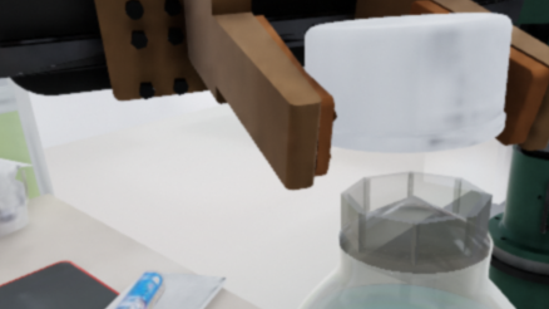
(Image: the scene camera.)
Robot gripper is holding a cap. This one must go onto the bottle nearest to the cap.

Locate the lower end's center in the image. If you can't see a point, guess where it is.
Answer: (398, 127)
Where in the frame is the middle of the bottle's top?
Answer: (413, 194)
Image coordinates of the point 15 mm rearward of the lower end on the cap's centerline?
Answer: (402, 27)
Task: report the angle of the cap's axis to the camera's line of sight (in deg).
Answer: 76°
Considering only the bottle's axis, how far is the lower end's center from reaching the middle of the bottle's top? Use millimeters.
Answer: 12.8 mm
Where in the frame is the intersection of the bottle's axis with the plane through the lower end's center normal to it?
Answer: (417, 121)
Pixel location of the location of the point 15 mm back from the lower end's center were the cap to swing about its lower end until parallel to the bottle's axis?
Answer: (401, 27)
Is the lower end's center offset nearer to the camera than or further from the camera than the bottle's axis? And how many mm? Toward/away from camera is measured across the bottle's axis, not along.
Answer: Nearer, 3.4 mm
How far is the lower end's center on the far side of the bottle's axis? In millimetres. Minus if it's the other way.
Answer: -3.4
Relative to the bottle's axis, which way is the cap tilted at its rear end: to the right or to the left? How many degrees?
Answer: Right, 1°
